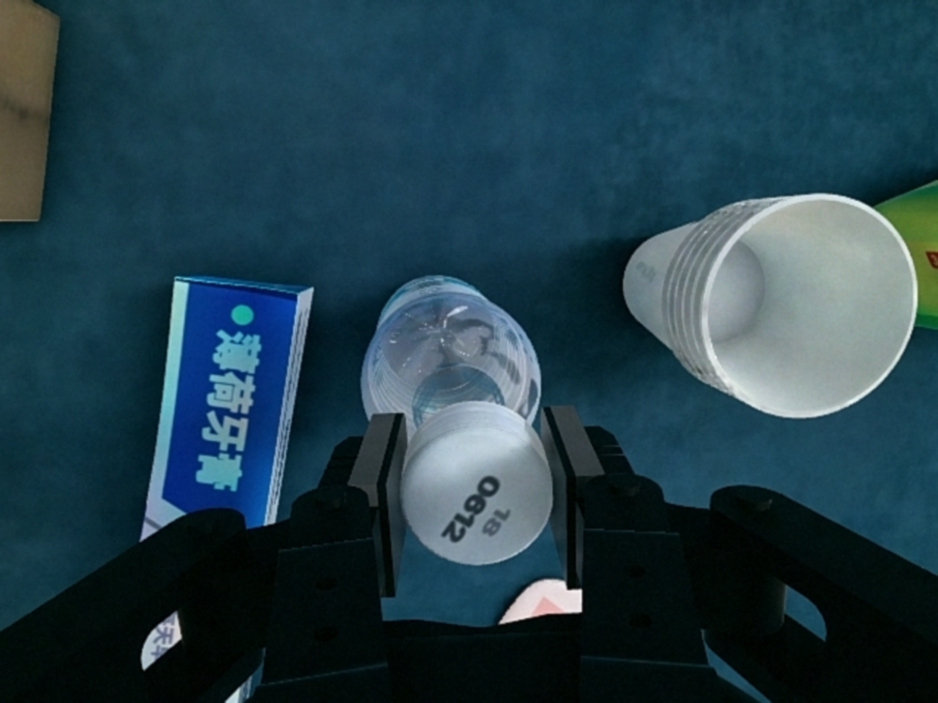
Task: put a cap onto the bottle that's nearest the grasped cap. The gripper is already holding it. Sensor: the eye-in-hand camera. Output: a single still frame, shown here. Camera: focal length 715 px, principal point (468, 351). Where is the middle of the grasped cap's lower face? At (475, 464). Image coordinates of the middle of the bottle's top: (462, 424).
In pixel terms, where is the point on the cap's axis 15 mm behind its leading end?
(476, 497)
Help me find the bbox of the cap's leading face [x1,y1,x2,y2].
[404, 398, 545, 527]
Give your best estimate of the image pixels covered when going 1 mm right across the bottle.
3.9
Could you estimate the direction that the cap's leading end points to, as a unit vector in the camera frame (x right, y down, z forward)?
[-0.01, -0.28, 0.96]
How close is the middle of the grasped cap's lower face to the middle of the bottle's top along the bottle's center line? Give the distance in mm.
30.8 mm
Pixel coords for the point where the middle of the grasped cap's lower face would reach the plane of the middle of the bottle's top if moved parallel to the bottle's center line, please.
(463, 425)
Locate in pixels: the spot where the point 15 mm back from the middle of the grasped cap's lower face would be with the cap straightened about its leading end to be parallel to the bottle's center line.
(482, 490)
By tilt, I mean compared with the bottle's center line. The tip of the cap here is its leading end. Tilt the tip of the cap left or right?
Left
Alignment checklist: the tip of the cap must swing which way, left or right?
left
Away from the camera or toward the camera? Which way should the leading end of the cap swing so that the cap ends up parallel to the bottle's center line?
Away
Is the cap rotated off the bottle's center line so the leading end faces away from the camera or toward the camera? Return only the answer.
Toward
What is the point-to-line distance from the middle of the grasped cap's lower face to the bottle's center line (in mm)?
0.3 mm
